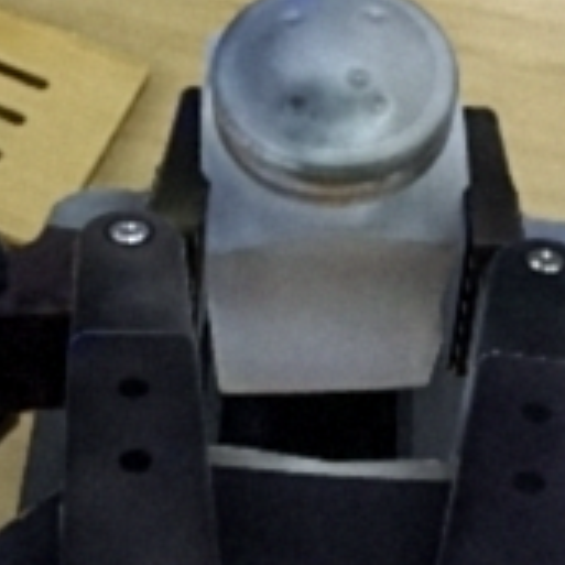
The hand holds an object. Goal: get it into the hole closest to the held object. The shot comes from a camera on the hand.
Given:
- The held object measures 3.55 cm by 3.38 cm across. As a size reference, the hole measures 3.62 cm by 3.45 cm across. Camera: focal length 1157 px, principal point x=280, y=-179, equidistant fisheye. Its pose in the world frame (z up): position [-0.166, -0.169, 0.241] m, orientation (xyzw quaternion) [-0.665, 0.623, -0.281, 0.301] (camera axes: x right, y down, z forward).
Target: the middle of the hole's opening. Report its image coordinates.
x=309, y=402
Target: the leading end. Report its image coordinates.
x=320, y=296
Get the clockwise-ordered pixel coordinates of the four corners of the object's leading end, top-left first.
x=220, y=208, x=411, y=203, x=429, y=387, x=218, y=394
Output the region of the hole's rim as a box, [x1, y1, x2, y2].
[195, 301, 413, 506]
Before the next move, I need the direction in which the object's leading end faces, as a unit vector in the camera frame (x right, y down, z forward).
[0.00, 0.75, 0.66]
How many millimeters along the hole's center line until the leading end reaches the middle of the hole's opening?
8 mm
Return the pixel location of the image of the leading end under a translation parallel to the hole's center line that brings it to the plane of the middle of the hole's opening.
x=318, y=315
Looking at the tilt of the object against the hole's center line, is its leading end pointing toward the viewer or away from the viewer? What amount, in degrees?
0°
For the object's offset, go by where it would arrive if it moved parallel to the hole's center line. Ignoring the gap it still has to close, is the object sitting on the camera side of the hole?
No
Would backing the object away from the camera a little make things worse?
Yes
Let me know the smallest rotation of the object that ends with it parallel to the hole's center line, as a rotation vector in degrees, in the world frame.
[0, 0, 0]
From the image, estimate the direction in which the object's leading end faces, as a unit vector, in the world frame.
[0.01, 0.00, -1.00]
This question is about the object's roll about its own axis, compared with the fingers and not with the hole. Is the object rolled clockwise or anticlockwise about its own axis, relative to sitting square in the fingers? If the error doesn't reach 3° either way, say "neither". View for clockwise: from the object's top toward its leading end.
Anticlockwise
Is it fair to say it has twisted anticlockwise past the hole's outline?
Yes
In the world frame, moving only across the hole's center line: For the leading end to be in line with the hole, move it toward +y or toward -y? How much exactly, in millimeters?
+y, 1 mm
